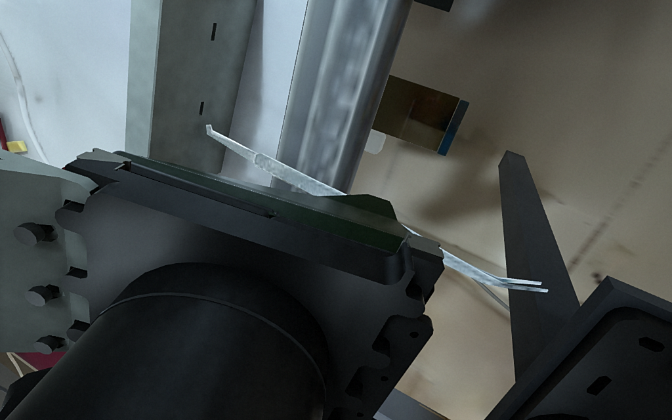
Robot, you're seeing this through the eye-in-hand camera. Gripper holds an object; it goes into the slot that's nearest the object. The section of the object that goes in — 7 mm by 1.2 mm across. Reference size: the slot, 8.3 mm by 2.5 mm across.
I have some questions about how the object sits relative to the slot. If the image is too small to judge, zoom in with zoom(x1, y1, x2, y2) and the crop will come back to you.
zoom(160, 80, 260, 180)
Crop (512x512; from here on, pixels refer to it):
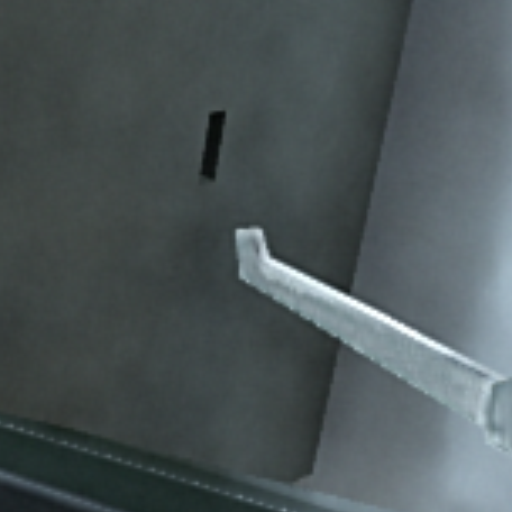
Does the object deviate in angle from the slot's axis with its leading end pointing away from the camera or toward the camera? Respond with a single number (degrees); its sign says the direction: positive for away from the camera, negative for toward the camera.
-1
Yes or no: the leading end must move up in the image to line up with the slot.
yes
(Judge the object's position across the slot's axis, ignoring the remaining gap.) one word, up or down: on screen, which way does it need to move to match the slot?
up
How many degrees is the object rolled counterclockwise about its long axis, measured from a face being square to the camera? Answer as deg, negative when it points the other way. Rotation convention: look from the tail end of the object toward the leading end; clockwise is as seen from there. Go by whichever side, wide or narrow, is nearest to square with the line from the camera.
28
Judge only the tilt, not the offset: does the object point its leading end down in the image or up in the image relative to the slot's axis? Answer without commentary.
down
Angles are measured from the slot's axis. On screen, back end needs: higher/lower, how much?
Lower, 2°
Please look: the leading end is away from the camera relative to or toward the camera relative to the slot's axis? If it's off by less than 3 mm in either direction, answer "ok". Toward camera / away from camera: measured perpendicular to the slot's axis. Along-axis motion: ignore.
away
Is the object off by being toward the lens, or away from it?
Away from the lens, 8.6 mm.
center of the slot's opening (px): (212, 147)
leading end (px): (236, 247)
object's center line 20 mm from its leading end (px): (382, 323)
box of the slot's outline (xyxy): [198, 110, 226, 185]
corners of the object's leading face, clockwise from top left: (236, 224), (243, 222), (236, 270), (228, 272)
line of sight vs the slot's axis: 54 degrees
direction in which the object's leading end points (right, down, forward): [-0.87, -0.46, 0.17]
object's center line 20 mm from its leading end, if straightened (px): (378, 328)
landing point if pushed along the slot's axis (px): (220, 238)
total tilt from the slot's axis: 2 degrees
